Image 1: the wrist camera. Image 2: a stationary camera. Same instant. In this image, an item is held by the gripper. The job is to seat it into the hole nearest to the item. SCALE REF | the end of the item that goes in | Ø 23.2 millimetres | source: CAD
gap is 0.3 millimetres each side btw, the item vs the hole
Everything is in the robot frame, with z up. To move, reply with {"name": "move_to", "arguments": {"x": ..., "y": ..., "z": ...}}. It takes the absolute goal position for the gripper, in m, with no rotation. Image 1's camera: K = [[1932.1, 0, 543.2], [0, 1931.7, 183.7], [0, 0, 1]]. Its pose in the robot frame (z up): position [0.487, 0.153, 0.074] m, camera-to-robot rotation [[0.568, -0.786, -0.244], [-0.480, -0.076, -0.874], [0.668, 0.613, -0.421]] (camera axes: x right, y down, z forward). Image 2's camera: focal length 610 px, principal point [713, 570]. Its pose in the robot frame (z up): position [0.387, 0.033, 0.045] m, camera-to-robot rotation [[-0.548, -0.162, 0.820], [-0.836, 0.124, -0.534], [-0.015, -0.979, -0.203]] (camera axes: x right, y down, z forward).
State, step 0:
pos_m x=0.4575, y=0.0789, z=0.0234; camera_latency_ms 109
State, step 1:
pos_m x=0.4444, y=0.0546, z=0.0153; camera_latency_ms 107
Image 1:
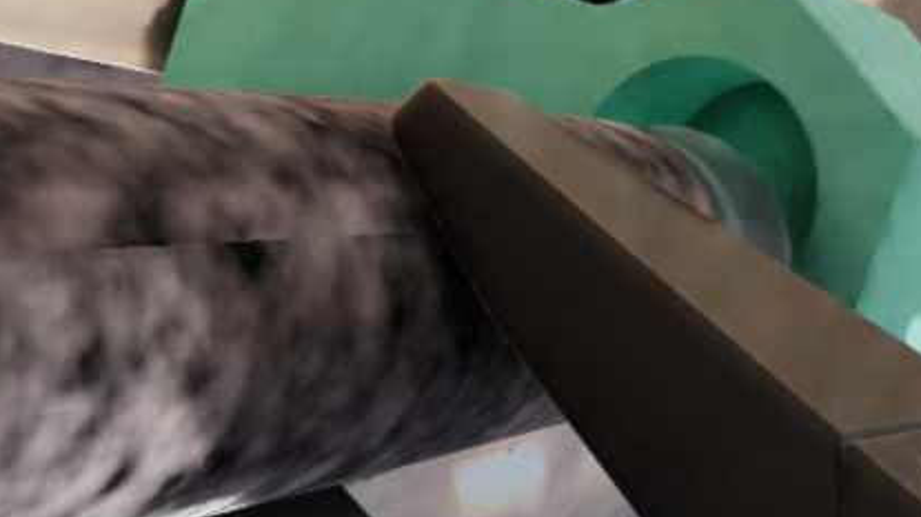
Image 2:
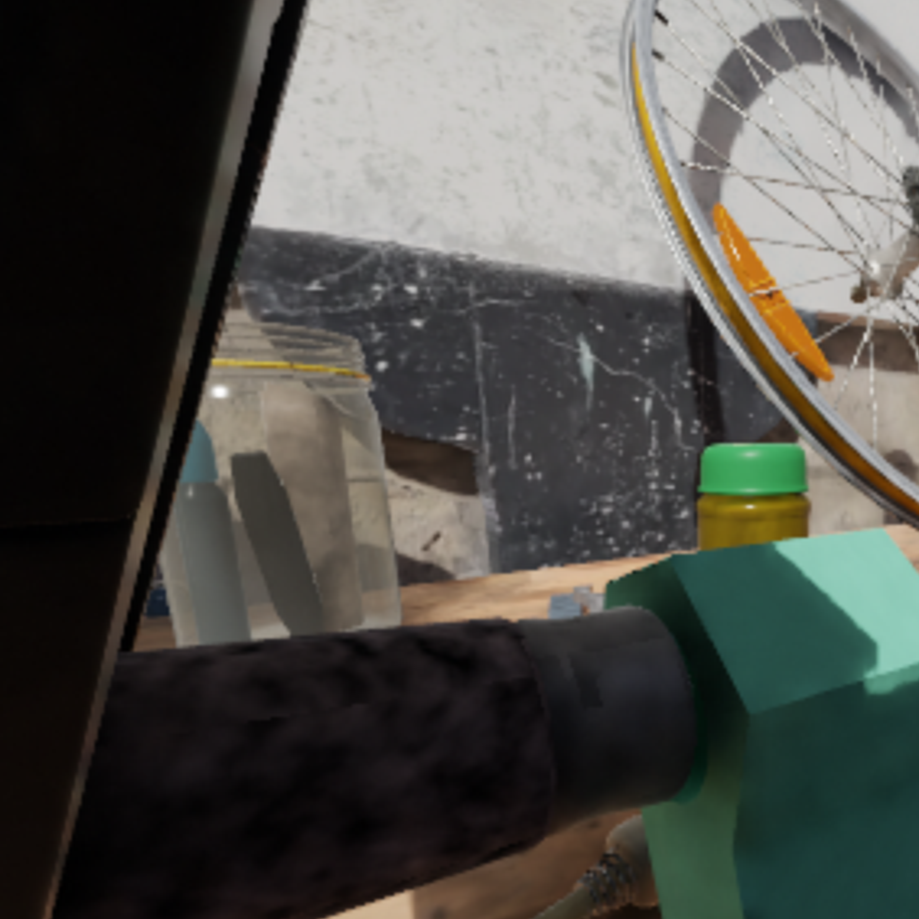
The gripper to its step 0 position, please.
{"name": "move_to", "arguments": {"x": 0.4575, "y": 0.0789, "z": 0.0234}}

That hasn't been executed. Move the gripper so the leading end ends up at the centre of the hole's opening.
{"name": "move_to", "arguments": {"x": 0.4491, "y": 0.0510, "z": 0.0114}}

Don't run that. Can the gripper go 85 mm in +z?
{"name": "move_to", "arguments": {"x": 0.4444, "y": 0.0546, "z": 0.1003}}
